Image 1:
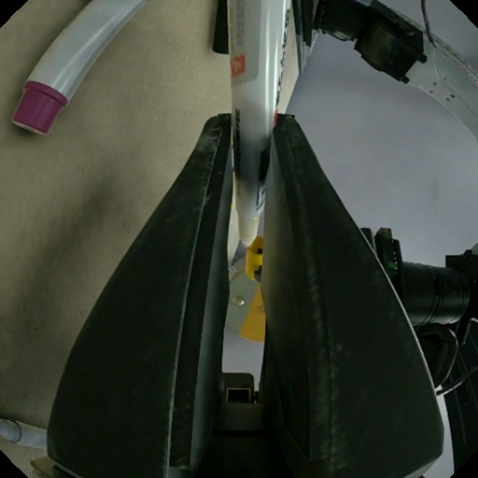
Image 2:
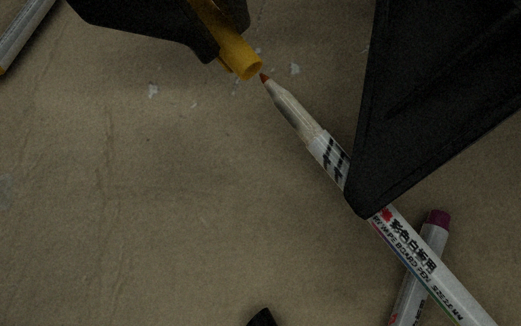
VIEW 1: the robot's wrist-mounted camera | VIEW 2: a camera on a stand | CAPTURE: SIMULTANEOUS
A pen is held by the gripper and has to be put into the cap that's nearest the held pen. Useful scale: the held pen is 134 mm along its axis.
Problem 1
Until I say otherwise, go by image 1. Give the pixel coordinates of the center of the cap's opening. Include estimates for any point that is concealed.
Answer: [259, 245]
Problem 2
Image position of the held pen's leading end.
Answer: [246, 247]
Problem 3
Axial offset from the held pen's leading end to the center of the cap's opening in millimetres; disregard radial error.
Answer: 0.8 mm
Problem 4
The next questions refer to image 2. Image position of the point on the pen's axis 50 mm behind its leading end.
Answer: [344, 171]
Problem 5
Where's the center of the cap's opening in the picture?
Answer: [252, 70]
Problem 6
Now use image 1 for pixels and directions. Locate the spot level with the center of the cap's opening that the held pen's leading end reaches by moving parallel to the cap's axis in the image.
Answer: [246, 247]
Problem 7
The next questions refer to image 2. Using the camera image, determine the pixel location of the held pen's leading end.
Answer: [260, 73]
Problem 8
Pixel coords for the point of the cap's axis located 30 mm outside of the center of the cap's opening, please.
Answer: [302, 129]
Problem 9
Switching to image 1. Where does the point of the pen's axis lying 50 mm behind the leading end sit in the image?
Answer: [251, 174]
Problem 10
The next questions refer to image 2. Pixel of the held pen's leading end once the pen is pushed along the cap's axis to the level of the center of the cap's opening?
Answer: [258, 72]
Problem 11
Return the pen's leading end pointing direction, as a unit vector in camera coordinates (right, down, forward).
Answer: [-0.62, -0.75, 0.22]
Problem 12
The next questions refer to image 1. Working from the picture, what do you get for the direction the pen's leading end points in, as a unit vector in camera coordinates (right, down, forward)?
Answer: [0.00, 0.46, 0.89]
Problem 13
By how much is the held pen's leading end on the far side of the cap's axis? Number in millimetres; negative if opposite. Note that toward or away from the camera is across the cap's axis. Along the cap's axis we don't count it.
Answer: -2.0
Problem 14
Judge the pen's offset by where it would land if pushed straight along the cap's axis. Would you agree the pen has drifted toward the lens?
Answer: Yes
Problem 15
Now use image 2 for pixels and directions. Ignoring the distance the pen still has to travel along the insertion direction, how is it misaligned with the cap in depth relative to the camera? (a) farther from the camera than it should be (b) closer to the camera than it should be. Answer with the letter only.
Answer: a
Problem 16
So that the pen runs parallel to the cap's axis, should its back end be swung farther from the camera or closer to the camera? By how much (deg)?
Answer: 0°
